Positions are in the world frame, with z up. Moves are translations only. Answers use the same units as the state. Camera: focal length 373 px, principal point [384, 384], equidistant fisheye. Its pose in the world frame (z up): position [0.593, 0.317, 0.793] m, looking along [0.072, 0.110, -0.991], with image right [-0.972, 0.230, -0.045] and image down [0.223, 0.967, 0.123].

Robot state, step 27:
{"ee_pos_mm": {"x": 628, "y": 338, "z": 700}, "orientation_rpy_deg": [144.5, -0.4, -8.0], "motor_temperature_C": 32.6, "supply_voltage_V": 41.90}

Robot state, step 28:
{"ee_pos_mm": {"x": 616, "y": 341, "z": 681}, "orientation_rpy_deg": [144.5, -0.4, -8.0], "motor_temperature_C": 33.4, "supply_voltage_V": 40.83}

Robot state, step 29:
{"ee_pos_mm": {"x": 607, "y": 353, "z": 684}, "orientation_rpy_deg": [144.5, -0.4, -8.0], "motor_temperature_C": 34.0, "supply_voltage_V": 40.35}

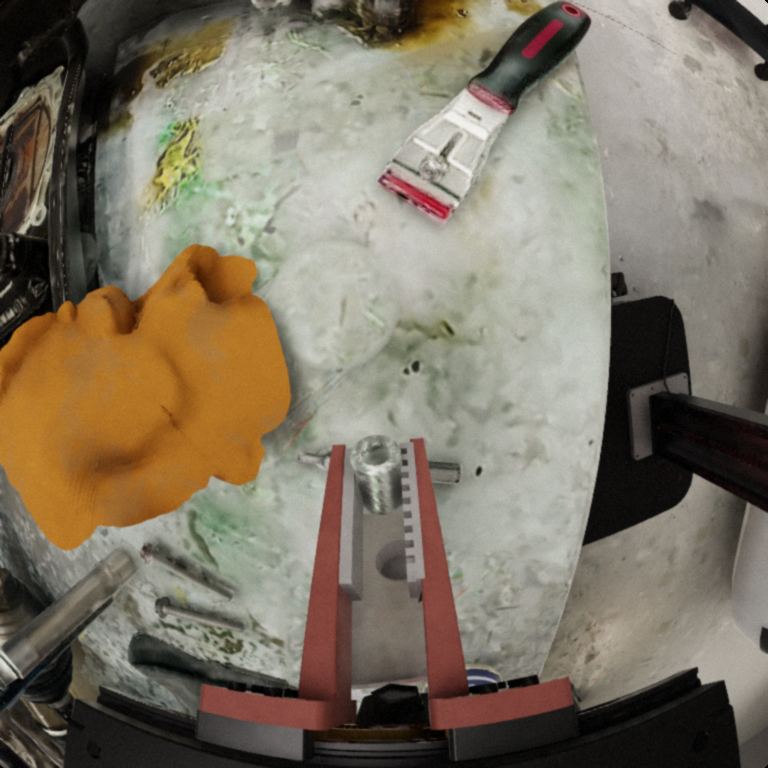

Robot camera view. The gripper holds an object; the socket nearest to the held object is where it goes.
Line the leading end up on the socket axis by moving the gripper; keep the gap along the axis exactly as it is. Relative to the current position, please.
{"x": -1, "y": 3, "z": 5}

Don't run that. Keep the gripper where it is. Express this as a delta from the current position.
{"x": 0, "y": 0, "z": 0}
